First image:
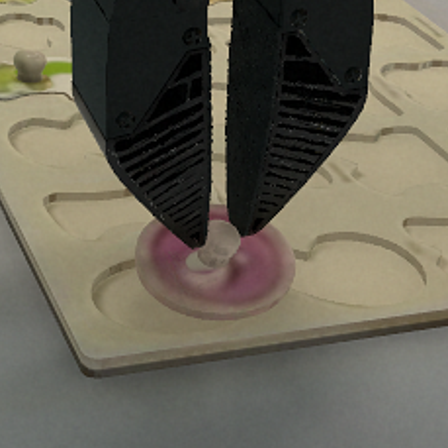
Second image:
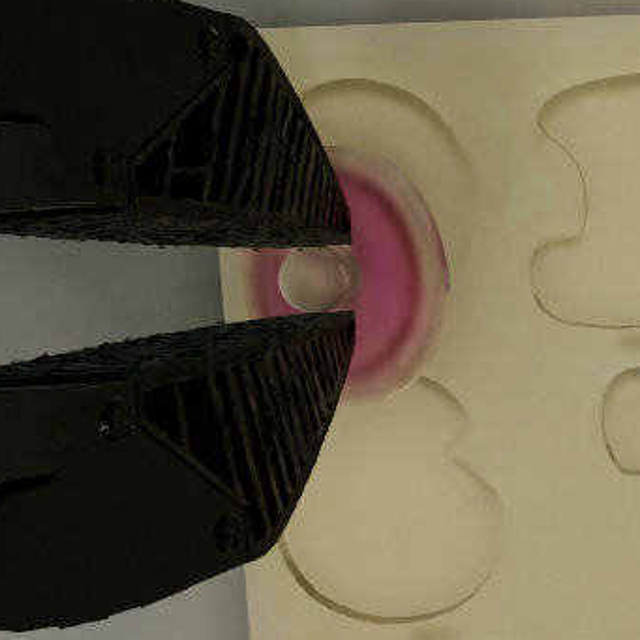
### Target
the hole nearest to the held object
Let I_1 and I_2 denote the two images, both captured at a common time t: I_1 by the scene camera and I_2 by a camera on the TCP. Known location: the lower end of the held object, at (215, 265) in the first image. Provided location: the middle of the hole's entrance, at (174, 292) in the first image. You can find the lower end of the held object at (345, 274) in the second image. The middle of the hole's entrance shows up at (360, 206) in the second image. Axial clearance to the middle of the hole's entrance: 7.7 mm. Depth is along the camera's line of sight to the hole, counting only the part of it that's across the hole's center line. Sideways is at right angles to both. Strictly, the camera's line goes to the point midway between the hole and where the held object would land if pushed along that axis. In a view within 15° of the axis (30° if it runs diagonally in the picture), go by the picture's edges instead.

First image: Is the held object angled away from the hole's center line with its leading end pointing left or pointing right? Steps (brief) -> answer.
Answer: Leading end at (215, 265)
10 mm back along its center line: (223, 241)
If it were straight, that would be at (219, 233)
The difference has a component of 5.1 px right
At about 3.73 px/mm, that's 5.1 / 3.73 = 1.4 mm
Its tail end leans asin(1.4 / 10) = 8° that way, so its leading end points left
=> left
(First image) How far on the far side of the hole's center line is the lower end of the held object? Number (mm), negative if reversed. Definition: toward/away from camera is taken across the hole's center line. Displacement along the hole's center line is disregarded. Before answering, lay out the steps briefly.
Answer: The first image: leading end at (215, 265), hole at (174, 292)
The second image: leading end at (345, 274), hole at (360, 206)
Let g be the gap along the axis, d the offset away from the first image's camera, and s the offset to the right in the first image
s ≈ 10.6 mm
In the first image it looks 8.2 mm out along the axis: 0.85 g + 0.53 d - 0.01 s = 8.2
In the second image it looks 5.9 mm out along the axis: 0.31 g - 0.76 d + 0.58 s = 5.9
Solving: g = 7.6 mm, d = 3.4 mm
=> +3.4
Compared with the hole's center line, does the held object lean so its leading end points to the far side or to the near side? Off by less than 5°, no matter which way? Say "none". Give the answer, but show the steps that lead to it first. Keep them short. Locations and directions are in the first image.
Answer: If it were straight, the held object would be seen about 60° from end-on
It's seen about 43° from end-on
Its tail end leans 60 - 43 = 17° to the near side, so its leading end points to the far side
=> far side
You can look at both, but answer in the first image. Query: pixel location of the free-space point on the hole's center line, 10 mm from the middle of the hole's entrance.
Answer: (177, 260)
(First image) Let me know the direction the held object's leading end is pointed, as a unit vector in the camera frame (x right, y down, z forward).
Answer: [-0.26, 0.65, 0.71]
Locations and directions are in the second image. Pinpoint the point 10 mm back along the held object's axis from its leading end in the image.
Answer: (307, 285)
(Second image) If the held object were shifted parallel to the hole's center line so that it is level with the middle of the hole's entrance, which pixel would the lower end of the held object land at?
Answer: (359, 268)
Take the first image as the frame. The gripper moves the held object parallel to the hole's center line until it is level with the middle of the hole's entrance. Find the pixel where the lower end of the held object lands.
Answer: (213, 289)
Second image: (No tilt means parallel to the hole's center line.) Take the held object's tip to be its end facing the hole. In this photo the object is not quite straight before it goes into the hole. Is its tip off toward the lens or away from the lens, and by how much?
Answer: Toward the lens, 18°
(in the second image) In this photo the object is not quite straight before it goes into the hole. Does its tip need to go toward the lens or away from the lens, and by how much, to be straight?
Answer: Away from the lens, 18°
